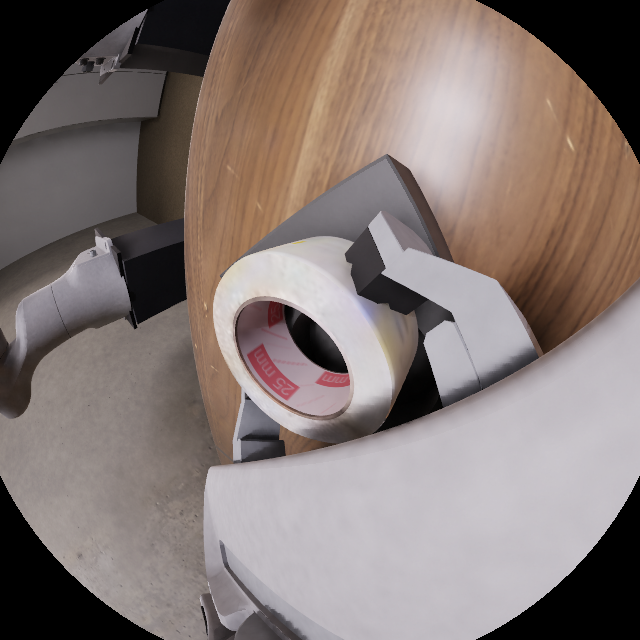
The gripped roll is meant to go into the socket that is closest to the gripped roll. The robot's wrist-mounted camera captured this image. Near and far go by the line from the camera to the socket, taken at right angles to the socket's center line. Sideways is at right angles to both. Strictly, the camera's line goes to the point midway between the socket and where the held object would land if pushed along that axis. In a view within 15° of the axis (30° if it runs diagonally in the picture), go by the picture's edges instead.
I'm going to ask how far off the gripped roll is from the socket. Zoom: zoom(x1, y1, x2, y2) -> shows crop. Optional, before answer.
zoom(150, 110, 540, 500)
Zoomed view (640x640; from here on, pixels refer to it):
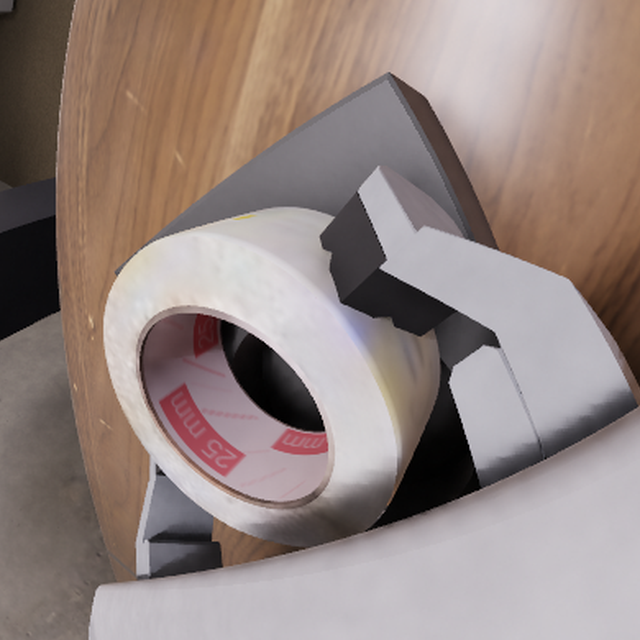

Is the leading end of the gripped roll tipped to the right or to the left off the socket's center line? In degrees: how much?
right, 2 degrees

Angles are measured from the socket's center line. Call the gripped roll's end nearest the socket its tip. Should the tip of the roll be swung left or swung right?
It should be swung left.

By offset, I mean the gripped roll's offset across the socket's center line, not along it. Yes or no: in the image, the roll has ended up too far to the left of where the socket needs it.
Yes
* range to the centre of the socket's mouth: 10.3 cm
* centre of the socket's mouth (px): (338, 433)

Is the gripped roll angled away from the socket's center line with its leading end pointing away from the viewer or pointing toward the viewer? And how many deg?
0 degrees
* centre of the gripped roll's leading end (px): (295, 353)
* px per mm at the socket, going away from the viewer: 2.8
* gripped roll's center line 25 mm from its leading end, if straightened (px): (232, 412)

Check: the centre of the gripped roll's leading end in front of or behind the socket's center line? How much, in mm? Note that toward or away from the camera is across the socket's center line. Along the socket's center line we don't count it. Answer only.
in front, 13 mm

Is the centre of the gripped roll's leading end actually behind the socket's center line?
no
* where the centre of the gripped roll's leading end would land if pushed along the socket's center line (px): (297, 351)
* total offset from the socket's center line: 24 mm
